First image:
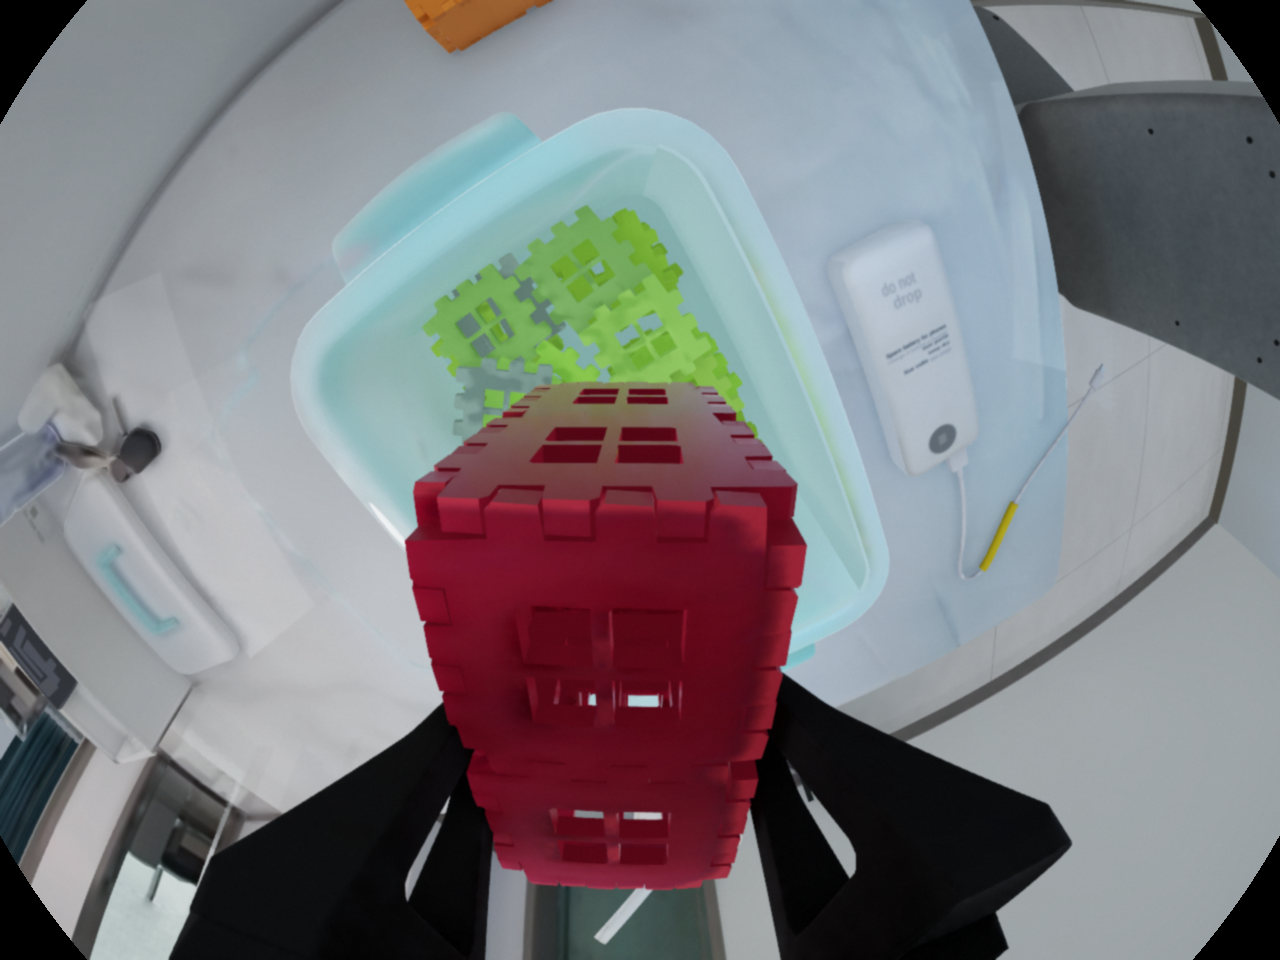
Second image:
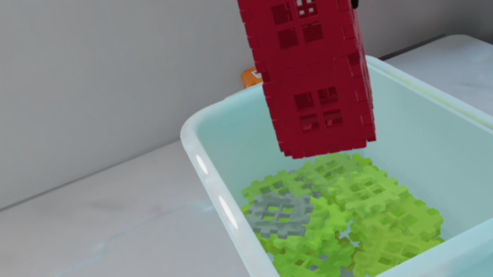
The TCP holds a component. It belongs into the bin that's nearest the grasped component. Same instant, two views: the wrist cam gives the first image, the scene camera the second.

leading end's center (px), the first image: x=626, y=529
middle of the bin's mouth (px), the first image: x=620, y=505
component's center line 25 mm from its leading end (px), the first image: x=623, y=565
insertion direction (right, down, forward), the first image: [-0.06, -0.48, 0.88]
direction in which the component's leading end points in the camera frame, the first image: [0.01, -0.33, 0.94]
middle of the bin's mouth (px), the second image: x=334, y=140
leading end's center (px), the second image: x=332, y=119
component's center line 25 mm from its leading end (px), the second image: x=324, y=83
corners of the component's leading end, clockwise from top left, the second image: x=300, y=100, x=371, y=86, x=377, y=145, x=283, y=161
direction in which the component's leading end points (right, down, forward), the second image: [0.28, 0.89, 0.36]
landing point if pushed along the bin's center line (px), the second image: x=336, y=140
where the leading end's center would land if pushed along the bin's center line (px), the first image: x=624, y=504
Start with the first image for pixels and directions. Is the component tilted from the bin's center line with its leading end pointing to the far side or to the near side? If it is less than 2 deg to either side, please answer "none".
far side
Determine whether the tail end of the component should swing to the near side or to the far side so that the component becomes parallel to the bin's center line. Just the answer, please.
far side
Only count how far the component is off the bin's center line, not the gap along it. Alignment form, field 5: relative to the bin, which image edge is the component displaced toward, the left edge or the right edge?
Right edge
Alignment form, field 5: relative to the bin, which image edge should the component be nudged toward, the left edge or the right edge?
Left edge
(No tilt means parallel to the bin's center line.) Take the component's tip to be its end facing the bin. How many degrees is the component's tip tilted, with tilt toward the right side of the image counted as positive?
3.4°
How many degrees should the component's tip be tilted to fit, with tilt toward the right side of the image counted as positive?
-3.4°
